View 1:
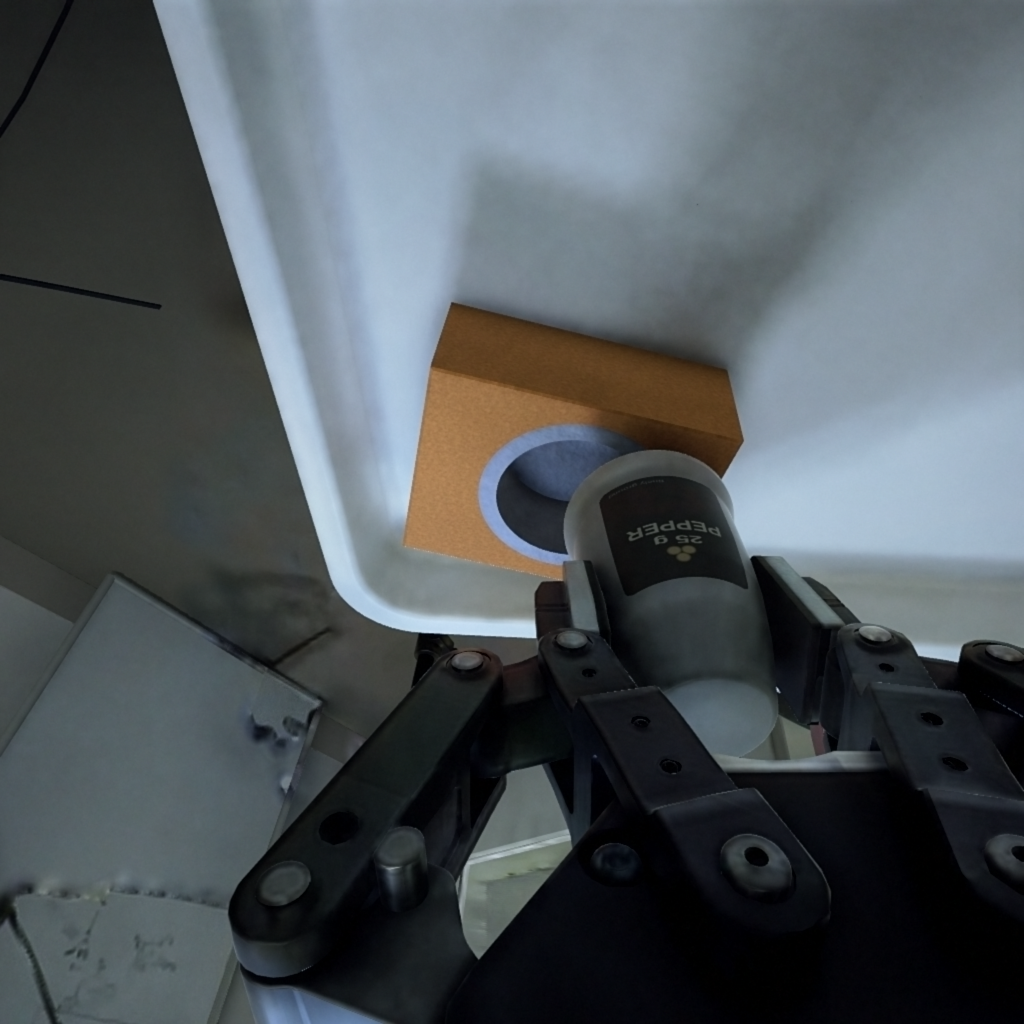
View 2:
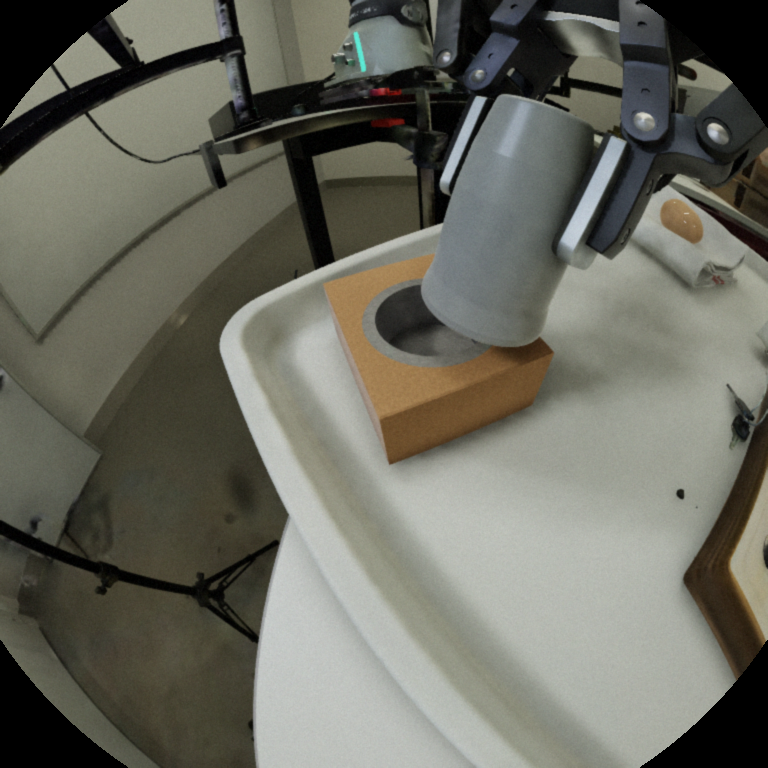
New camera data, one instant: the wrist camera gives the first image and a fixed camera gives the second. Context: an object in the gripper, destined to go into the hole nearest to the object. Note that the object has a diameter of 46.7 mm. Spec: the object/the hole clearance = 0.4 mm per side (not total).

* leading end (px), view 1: (646, 522)
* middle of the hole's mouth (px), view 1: (572, 501)
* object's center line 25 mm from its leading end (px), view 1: (663, 578)
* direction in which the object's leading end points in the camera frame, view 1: [0.00, -0.55, 0.84]
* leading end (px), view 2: (483, 303)
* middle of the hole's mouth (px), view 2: (431, 315)
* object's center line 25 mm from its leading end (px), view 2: (505, 242)
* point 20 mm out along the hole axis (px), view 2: (431, 274)
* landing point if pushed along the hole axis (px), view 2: (479, 334)
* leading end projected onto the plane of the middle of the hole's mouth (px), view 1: (644, 486)
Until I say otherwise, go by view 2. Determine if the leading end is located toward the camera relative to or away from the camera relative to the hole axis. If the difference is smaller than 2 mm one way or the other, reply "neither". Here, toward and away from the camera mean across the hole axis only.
toward
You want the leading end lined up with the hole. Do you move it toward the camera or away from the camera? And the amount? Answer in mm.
9.2 mm away
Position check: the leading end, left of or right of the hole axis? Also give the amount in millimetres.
20.0 mm right
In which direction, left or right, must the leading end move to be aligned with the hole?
left
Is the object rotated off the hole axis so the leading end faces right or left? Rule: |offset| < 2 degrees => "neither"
left
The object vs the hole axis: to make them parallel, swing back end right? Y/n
no
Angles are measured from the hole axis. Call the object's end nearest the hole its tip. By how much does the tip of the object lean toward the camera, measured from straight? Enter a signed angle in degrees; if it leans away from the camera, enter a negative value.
3°
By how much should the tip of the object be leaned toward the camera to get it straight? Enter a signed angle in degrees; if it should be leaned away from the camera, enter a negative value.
-3°
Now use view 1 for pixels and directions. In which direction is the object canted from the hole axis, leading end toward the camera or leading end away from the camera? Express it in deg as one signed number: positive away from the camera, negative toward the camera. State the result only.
+10
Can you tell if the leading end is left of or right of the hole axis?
right
